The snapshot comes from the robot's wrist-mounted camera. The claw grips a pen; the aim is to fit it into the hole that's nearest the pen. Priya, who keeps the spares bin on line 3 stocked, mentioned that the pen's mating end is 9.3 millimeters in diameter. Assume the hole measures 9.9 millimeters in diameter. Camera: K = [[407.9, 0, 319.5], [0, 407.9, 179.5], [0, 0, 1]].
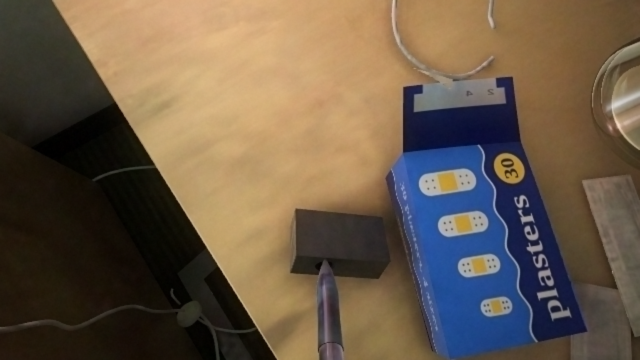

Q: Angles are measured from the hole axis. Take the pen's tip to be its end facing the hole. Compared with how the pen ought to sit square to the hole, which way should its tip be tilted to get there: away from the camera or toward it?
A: Toward it
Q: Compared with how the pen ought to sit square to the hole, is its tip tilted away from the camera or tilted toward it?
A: Away from the camera
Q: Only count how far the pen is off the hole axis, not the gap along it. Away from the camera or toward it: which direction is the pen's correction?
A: Away from the camera.
